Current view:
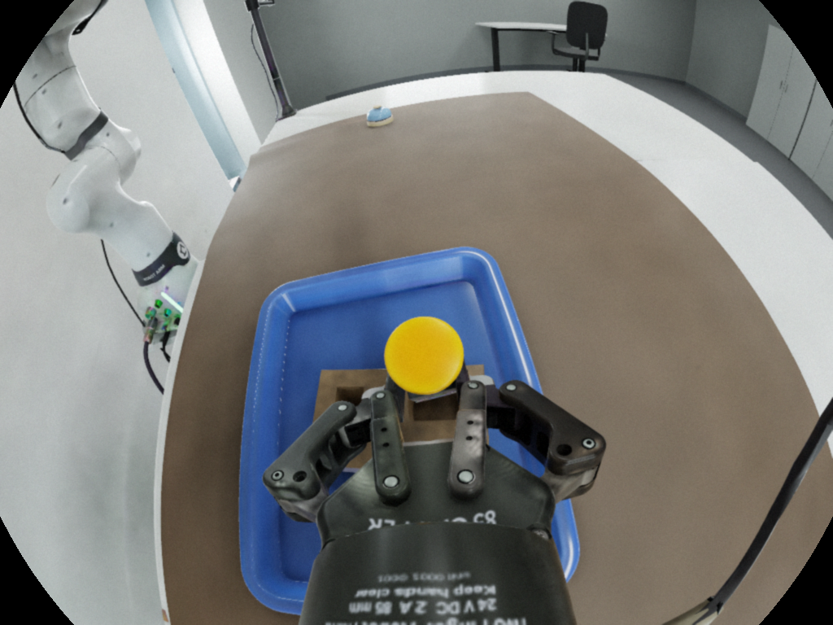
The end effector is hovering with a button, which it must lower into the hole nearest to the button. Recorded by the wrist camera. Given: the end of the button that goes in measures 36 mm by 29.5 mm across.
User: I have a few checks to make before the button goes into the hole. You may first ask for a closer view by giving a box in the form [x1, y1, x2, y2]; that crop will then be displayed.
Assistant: [300, 250, 530, 480]
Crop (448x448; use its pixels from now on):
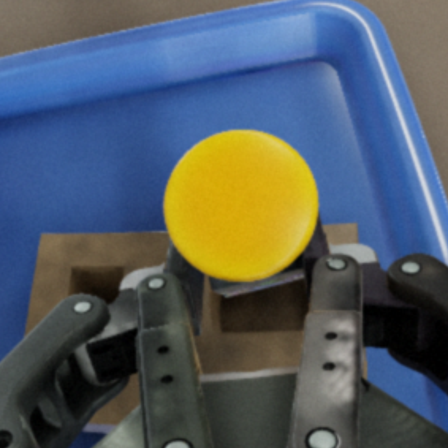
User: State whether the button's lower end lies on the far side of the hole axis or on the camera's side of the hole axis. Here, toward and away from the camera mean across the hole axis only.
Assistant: Far side
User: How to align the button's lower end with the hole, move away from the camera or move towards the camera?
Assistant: Towards
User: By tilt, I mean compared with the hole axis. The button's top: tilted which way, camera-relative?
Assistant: Toward the camera.
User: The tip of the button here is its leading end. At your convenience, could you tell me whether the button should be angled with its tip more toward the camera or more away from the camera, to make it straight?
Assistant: Toward
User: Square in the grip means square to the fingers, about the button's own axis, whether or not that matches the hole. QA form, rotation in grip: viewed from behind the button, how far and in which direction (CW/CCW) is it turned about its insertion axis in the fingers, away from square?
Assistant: 8° CCW
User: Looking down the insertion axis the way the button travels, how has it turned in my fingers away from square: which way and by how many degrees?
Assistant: Counterclockwise, 8 degrees
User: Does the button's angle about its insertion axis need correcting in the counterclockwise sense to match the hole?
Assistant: No.
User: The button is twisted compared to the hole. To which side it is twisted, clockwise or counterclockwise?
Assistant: Counterclockwise
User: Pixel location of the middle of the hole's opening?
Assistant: (259, 290)
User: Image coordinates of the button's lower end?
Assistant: (260, 249)
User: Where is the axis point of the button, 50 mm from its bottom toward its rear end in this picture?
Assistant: (248, 223)
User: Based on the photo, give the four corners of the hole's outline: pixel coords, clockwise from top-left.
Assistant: (210, 253), (309, 249), (312, 330), (207, 332)
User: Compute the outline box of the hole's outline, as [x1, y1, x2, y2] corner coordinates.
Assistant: [207, 249, 312, 332]
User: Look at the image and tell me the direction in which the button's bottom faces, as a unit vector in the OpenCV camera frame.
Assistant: [0.12, 0.35, 0.93]
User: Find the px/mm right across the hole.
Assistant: 2.5
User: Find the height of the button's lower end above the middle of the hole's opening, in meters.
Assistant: 0.027 m
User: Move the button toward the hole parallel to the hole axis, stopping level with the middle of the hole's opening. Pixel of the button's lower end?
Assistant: (267, 276)
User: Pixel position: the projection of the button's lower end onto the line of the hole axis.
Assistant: (251, 265)
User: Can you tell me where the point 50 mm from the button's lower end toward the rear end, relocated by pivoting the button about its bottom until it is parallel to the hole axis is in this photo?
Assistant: (243, 181)
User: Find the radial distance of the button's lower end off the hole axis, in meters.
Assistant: 0.007 m
